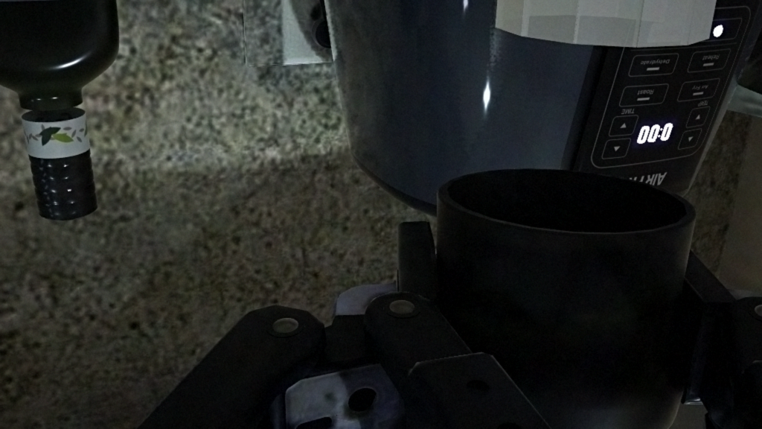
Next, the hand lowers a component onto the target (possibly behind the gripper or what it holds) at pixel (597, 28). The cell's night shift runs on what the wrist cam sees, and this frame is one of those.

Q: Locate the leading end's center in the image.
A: (563, 195)

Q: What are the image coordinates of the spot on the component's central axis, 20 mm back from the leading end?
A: (553, 294)

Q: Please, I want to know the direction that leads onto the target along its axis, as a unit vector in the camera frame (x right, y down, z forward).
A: [0.02, -0.92, -0.39]

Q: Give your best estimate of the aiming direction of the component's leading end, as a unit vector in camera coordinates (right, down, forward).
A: [0.02, -0.96, -0.29]

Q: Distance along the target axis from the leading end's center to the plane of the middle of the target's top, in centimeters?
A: 2.70 cm

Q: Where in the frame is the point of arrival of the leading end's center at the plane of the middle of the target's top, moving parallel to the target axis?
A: (581, 49)

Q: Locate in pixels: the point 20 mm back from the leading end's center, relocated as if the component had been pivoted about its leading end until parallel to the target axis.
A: (551, 290)

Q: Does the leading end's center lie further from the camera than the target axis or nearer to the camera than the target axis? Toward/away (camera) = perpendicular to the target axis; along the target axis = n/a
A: nearer

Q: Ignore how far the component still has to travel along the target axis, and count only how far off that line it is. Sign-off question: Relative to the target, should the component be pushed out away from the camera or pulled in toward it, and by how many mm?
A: Out away from the camera, 25.2 mm

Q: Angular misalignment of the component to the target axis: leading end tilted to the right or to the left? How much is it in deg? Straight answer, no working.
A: 1.7° left

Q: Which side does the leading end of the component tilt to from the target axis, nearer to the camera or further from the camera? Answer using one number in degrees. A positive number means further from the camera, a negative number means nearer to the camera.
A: 5.5

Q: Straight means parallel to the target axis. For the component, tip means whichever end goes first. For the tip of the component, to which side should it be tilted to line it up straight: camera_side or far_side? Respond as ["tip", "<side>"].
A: ["tip", "camera_side"]
